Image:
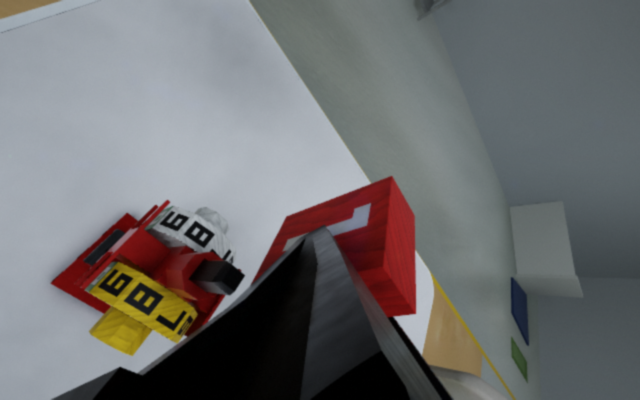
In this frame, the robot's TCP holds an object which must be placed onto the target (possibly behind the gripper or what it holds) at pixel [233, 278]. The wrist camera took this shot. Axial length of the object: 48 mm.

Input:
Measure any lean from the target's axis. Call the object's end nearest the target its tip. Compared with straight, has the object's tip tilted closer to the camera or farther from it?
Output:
Closer to the camera.
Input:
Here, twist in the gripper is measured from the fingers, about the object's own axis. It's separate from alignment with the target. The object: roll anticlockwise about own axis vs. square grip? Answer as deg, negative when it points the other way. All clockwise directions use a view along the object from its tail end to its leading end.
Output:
1.4
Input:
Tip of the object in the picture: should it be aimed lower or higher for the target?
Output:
higher
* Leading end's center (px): x=283, y=267
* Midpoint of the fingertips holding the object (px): x=334, y=251
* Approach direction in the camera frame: [-0.71, 0.15, 0.69]
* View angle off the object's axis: 48.9 degrees
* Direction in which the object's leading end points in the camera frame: [-0.80, 0.32, 0.50]
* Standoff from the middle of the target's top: 37.6 mm
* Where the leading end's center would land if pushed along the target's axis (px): x=233, y=266
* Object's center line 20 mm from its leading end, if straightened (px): x=320, y=268
